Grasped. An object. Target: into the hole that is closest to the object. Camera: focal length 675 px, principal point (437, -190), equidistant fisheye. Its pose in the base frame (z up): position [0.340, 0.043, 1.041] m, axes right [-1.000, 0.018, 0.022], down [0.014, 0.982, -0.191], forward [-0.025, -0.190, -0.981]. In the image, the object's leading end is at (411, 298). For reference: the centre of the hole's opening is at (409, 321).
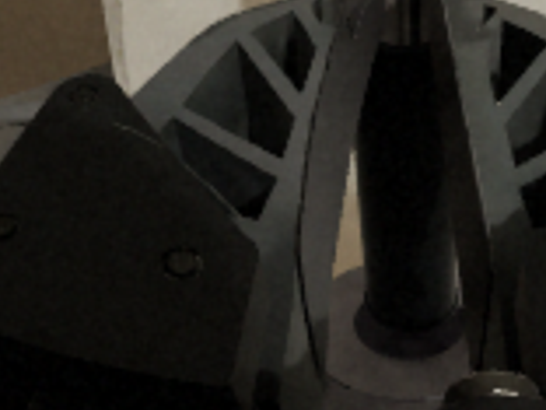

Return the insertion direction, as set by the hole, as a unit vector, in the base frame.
[0.00, 0.97, -0.25]

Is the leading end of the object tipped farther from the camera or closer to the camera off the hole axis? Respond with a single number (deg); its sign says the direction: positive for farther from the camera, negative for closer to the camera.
7.3

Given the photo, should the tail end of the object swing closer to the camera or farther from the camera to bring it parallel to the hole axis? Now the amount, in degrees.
7.3 degrees farther

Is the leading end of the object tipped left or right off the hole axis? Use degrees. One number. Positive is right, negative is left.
-0.5

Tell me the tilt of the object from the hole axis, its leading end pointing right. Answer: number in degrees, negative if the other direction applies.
-0.5

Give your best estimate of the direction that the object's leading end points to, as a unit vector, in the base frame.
[0.01, 0.93, -0.37]

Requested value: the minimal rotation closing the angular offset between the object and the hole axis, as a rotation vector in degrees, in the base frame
[7, 0, 1]

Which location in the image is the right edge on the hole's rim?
(465, 318)

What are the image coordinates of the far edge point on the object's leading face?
(409, 265)

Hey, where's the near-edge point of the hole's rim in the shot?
(411, 360)

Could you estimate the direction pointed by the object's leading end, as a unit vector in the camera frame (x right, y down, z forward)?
[0.00, 0.98, 0.18]

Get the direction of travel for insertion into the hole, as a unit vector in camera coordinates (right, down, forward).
[0.01, 1.00, 0.06]

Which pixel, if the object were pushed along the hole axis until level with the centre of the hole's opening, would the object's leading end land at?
(412, 319)
